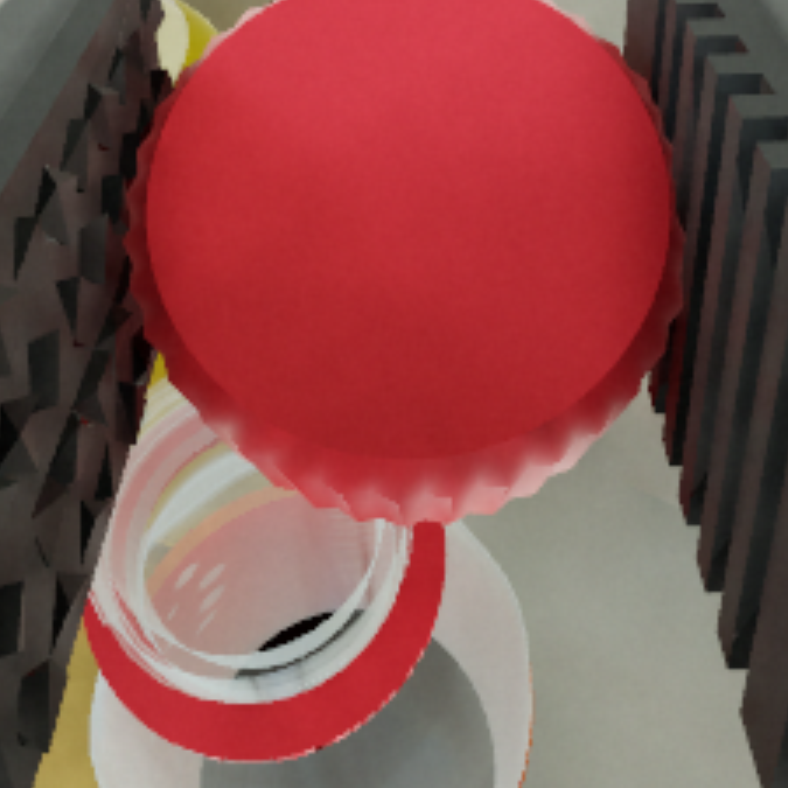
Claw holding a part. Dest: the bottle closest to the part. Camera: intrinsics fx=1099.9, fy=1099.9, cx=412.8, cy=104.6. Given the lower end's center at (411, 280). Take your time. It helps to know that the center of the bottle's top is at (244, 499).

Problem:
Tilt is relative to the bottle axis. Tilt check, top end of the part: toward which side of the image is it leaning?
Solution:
Left

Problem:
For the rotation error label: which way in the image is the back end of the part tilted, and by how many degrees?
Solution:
Left, 3°

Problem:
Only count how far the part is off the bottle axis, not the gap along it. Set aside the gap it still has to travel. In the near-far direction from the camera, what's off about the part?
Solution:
It's too far from the camera.

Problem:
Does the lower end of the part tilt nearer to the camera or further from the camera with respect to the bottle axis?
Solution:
Further

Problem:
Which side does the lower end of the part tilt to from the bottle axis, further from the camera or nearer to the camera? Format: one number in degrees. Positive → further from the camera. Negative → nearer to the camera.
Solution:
+11
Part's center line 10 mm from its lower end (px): (409, 229)
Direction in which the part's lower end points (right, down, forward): [0.01, 0.44, 0.90]
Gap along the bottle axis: 22.8 mm
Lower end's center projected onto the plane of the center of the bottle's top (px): (412, 414)
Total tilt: 11°
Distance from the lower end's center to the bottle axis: 14.8 mm
